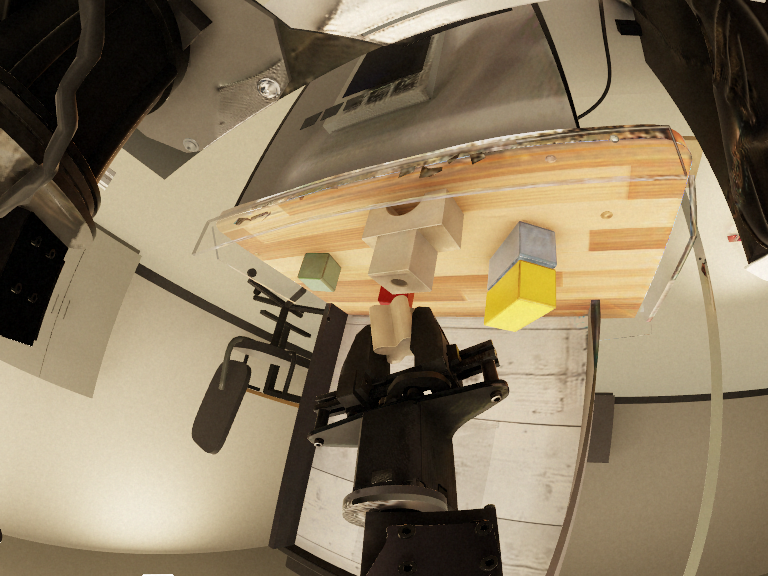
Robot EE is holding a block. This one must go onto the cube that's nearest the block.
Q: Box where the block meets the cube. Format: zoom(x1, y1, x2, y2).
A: zoom(320, 230, 470, 380)
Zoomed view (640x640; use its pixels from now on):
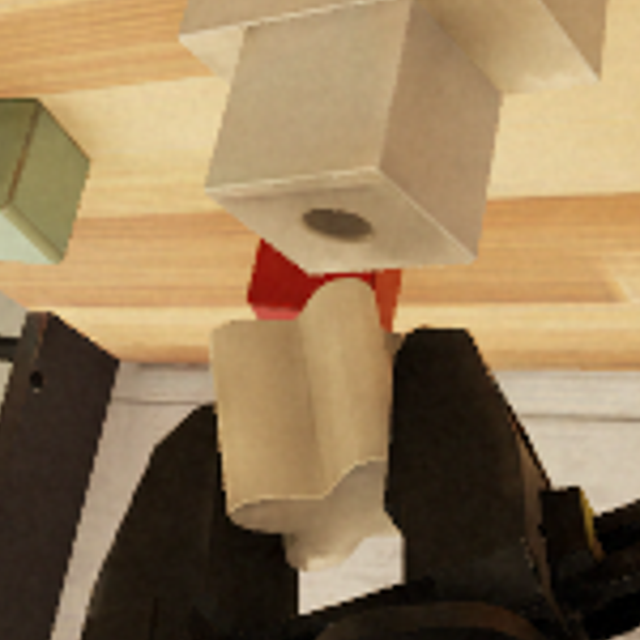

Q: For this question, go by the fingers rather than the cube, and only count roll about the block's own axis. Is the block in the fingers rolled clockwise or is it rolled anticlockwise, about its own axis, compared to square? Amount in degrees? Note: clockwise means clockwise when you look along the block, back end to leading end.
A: 0°

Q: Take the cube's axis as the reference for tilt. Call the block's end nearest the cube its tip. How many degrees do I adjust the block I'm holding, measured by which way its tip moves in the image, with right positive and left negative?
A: 17°

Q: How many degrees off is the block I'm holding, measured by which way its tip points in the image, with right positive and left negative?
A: -17°

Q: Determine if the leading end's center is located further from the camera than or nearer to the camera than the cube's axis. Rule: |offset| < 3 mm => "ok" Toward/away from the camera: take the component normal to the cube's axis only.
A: ok

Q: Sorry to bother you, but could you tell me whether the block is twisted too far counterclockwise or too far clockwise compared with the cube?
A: Clockwise

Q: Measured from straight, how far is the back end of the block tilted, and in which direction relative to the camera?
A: 17°, toward the camera

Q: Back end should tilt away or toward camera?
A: away
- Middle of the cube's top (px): [340, 229]
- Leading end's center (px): [316, 342]
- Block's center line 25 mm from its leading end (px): [342, 499]
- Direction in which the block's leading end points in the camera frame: [-0.12, -0.78, 0.62]
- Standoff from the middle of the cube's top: 17.7 mm
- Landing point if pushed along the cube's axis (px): [340, 229]
